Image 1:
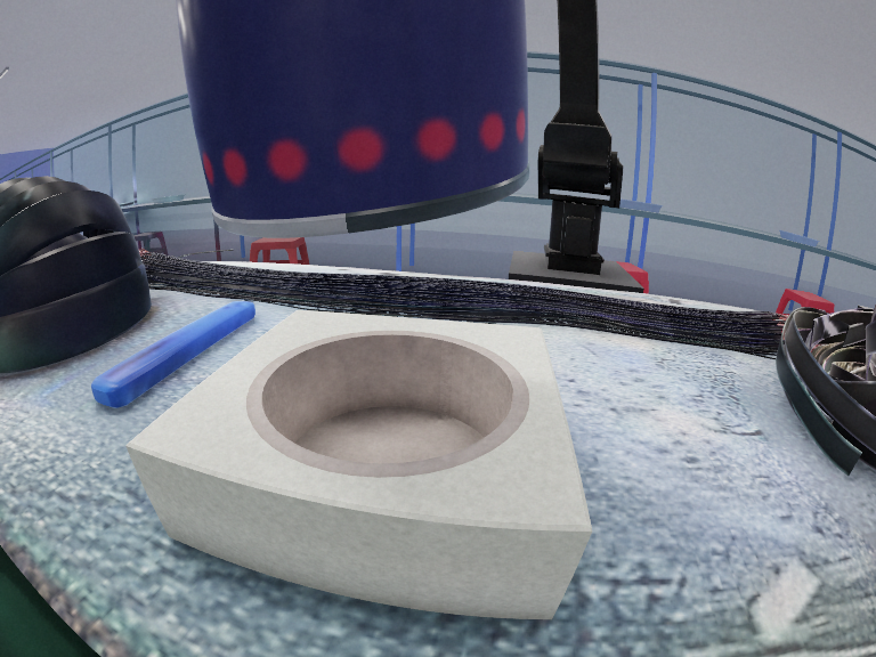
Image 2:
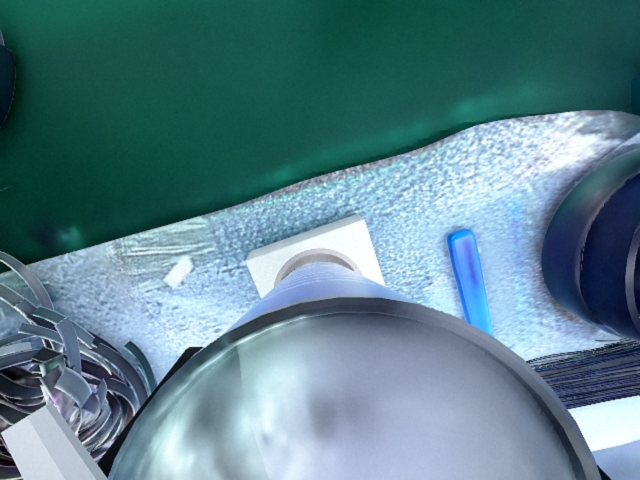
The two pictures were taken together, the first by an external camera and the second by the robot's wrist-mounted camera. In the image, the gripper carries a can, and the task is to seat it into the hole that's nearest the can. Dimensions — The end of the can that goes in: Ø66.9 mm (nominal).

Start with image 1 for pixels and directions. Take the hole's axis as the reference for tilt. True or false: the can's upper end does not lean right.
true
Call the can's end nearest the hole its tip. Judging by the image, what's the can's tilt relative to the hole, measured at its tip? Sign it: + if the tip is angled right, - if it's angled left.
7.2°
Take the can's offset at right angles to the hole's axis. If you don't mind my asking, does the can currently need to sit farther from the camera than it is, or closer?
farther
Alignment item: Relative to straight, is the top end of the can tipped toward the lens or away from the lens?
The top end is tipped 13.1° toward the lens.
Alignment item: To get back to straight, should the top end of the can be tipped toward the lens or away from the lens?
The top end should be tipped 13.1° away from the lens.
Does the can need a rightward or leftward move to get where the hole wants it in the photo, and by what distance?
Rightward, 4 mm
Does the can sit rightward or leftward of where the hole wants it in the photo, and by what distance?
Leftward, 4 mm
